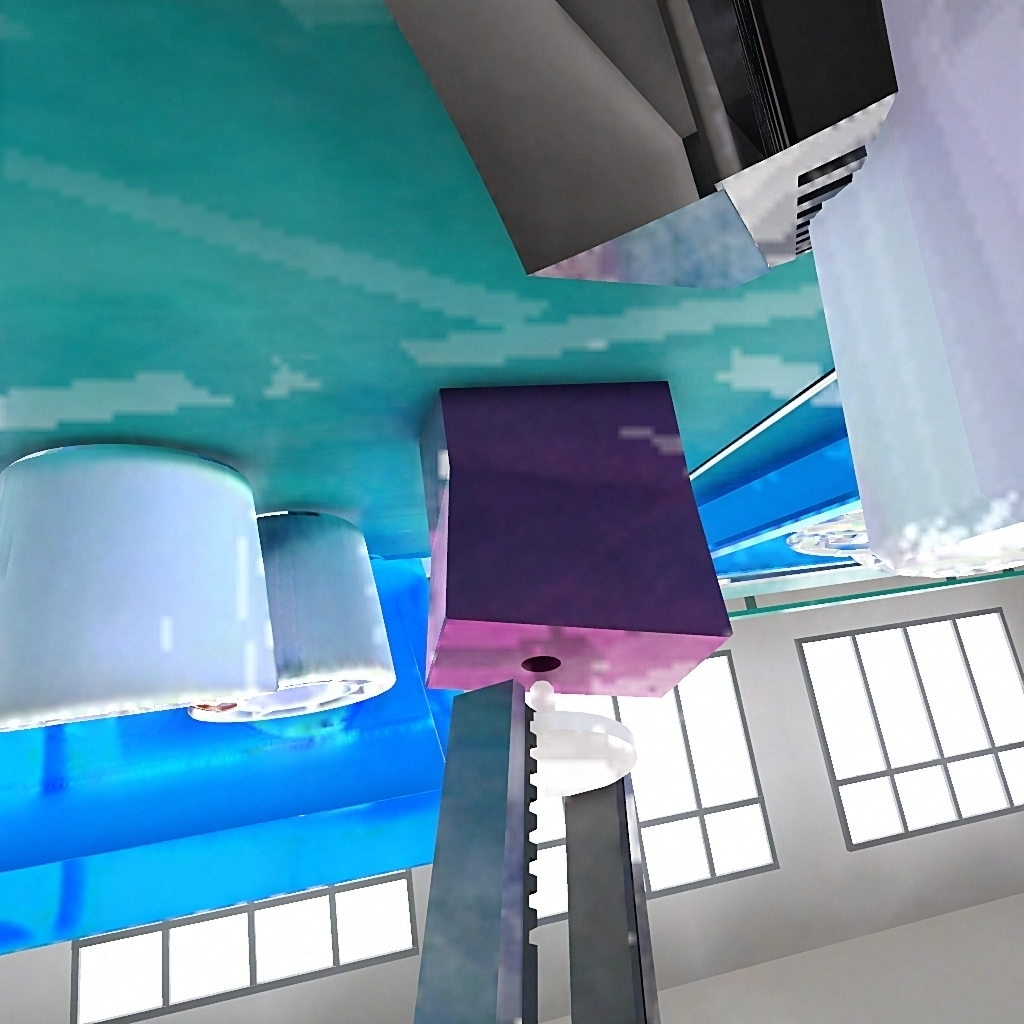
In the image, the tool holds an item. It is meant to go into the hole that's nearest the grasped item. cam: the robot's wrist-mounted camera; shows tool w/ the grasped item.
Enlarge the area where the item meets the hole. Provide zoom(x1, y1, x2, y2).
zoom(430, 620, 650, 840)
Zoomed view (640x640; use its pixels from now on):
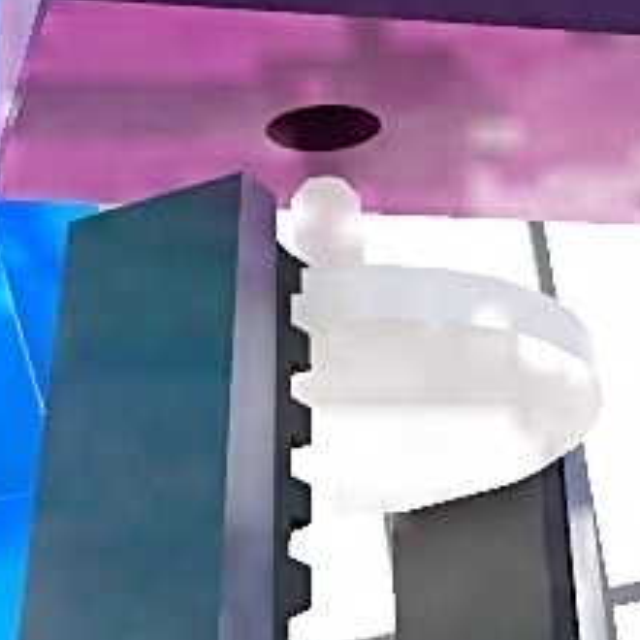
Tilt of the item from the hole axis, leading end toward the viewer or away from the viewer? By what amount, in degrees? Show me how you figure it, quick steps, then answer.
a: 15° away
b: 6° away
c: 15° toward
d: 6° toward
If it were straight, the item would be seen about 69° from end-on
It's seen about 63° from end-on
Its back end leans 69 - 63 = 6° toward the viewer, so its leading end points away from the viewer
=> b
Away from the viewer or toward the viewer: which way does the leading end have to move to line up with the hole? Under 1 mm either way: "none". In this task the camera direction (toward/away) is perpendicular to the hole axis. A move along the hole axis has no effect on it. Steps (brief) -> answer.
Leading end at (324, 187), hole at (323, 128)
Gap along the axis ≈ 0.9 mm
Pushed straight in, it lands at (323, 174)
Its miss has a component of 45.4 px away from the viewer
Scale that way ≈ 5.84 px/mm
Offset = 45.4 / 5.84 = 7.8 mm
=> toward
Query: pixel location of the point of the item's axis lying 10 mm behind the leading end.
(336, 330)
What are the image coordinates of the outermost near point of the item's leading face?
(323, 171)
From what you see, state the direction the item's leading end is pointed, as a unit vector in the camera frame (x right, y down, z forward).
[-0.04, -0.73, 0.68]
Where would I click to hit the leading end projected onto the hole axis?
(324, 142)
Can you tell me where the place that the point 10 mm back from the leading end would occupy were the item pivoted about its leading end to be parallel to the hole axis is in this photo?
(335, 335)
